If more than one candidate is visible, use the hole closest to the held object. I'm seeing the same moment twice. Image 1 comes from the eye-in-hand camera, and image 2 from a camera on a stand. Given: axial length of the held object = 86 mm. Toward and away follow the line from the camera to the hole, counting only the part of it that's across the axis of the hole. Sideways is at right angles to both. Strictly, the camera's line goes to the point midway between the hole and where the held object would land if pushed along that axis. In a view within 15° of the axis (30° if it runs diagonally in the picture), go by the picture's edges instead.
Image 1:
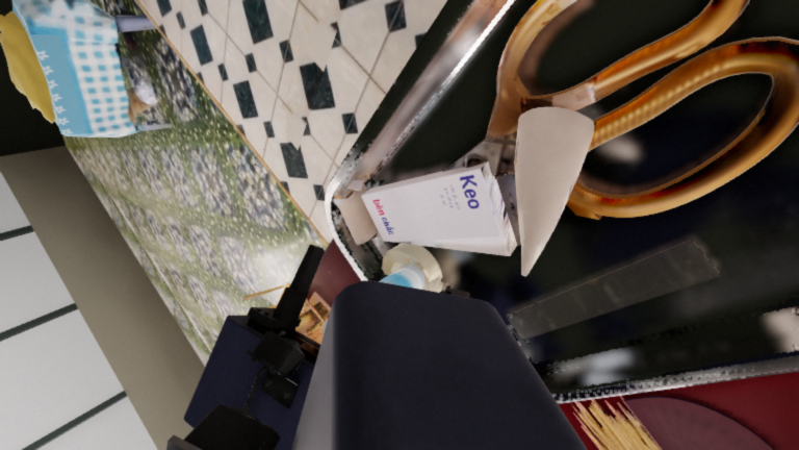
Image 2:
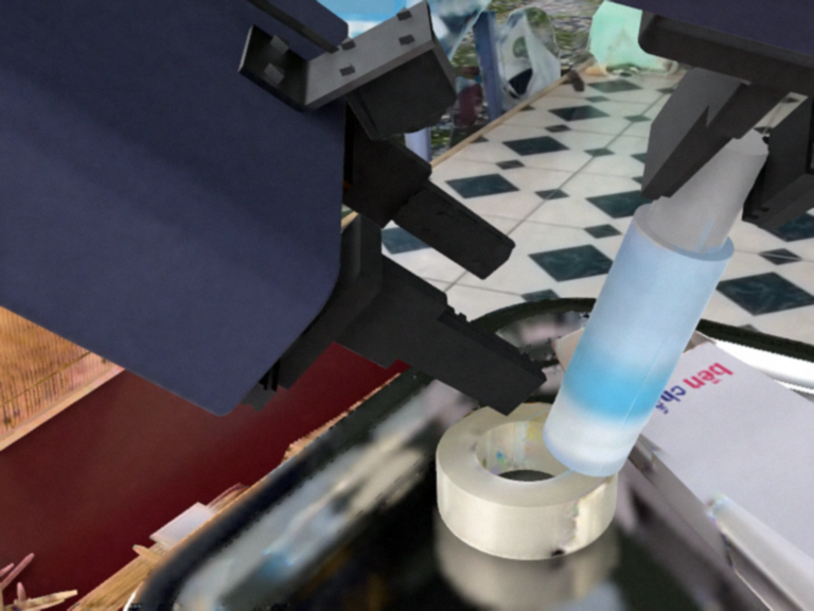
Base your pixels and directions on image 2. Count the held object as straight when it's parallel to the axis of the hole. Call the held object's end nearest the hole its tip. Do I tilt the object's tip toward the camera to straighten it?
Yes.

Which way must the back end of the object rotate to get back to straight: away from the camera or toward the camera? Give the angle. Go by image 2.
Away from the camera, 7°

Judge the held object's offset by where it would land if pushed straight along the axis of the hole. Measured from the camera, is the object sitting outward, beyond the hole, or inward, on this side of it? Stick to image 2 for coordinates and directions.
Inward

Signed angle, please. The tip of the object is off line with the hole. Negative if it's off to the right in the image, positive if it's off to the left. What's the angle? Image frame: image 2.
17°

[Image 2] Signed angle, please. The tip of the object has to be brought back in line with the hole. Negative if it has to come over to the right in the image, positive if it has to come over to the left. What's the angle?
-17°

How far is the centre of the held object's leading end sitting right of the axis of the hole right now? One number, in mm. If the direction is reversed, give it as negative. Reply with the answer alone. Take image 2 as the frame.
14.3

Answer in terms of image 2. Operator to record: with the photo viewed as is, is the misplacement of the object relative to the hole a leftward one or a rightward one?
Rightward

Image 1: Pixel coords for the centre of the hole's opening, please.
(404, 279)

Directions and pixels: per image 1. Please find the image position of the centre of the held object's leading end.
(410, 279)

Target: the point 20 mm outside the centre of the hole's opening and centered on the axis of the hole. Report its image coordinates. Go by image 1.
(386, 291)

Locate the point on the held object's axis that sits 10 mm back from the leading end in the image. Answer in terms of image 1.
(404, 284)

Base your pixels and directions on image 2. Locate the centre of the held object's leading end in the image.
(583, 444)

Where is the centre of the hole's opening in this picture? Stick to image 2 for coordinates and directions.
(526, 450)

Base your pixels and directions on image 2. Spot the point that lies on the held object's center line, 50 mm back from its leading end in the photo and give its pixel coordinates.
(660, 280)

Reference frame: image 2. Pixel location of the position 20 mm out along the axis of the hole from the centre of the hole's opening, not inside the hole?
(527, 384)

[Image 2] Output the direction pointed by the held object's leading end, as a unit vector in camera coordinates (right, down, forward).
[-0.23, 0.79, 0.57]

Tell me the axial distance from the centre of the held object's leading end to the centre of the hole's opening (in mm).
9.5 mm

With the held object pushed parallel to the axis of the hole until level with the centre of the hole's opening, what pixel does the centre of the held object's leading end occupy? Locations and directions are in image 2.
(582, 476)

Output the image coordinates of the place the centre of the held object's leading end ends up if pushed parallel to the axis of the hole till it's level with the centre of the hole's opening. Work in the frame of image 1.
(419, 273)

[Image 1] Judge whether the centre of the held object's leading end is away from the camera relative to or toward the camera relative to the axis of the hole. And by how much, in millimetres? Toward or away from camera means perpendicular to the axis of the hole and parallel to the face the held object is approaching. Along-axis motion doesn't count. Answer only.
Toward, 17.2 mm

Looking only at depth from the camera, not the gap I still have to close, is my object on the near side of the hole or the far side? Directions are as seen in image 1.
It's on the near side.

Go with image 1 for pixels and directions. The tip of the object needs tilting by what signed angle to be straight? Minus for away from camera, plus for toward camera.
+18°

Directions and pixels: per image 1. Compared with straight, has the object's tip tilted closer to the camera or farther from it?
Farther from the camera.
